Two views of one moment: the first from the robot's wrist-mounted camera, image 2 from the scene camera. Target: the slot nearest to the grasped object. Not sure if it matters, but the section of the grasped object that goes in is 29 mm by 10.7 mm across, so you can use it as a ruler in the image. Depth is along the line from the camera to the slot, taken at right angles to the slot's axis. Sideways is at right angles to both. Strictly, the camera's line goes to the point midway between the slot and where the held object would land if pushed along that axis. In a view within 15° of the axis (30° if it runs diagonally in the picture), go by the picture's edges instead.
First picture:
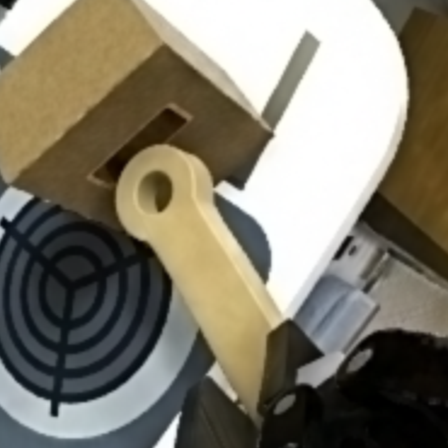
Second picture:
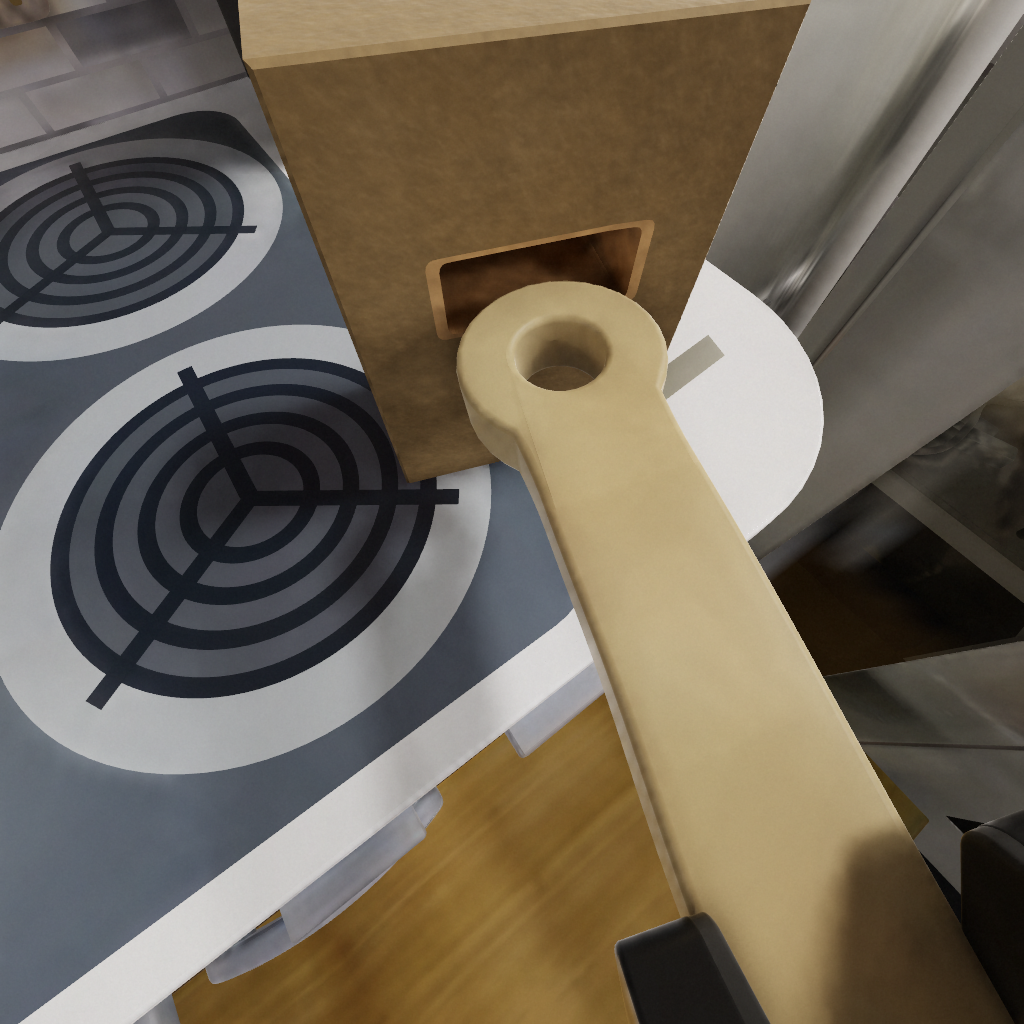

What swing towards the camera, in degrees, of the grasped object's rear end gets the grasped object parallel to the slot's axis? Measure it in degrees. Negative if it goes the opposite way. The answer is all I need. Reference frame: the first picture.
-1
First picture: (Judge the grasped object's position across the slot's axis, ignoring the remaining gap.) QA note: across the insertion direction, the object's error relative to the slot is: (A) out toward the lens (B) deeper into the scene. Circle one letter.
B
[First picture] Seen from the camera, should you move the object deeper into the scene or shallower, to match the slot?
Shallower
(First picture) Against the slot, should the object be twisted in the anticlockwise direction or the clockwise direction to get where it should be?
clockwise
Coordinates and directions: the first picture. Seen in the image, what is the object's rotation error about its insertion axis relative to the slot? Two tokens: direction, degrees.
anticlockwise 6
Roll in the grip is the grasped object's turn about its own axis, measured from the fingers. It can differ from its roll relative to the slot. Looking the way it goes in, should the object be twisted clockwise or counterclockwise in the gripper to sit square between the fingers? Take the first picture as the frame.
It should be twisted clockwise in the gripper.
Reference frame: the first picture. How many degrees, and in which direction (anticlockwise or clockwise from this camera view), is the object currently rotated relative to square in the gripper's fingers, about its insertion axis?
4°, anticlockwise
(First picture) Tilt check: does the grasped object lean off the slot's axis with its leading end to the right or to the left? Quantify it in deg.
1° right
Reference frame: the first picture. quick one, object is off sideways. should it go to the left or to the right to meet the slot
to the right
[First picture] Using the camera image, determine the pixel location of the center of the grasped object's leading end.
x=141, y=160
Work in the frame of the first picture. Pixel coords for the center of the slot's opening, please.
x=139, y=147
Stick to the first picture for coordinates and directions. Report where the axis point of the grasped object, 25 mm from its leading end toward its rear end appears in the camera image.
x=178, y=222
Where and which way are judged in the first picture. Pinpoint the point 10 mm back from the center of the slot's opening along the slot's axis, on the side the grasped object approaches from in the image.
x=154, y=171
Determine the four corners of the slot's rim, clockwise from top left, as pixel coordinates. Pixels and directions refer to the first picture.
x=90, y=174, x=167, y=106, x=188, y=121, x=114, y=186
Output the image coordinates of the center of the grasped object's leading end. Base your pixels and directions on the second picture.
x=528, y=310
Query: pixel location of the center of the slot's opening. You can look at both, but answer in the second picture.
x=541, y=283
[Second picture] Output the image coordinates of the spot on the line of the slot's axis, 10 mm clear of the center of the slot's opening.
x=562, y=327
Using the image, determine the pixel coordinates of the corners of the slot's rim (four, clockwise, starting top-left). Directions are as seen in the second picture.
x=437, y=261, x=644, y=224, x=624, y=299, x=448, y=335
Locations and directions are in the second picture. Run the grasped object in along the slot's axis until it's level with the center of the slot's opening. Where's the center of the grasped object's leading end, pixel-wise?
x=525, y=301
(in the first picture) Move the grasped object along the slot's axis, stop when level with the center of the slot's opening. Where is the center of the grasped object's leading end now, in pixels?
x=138, y=156
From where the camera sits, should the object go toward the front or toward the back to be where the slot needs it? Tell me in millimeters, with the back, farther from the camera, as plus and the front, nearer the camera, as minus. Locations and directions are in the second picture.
-2 mm
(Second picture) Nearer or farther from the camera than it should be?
farther
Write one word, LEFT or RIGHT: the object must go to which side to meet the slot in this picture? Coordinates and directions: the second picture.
RIGHT
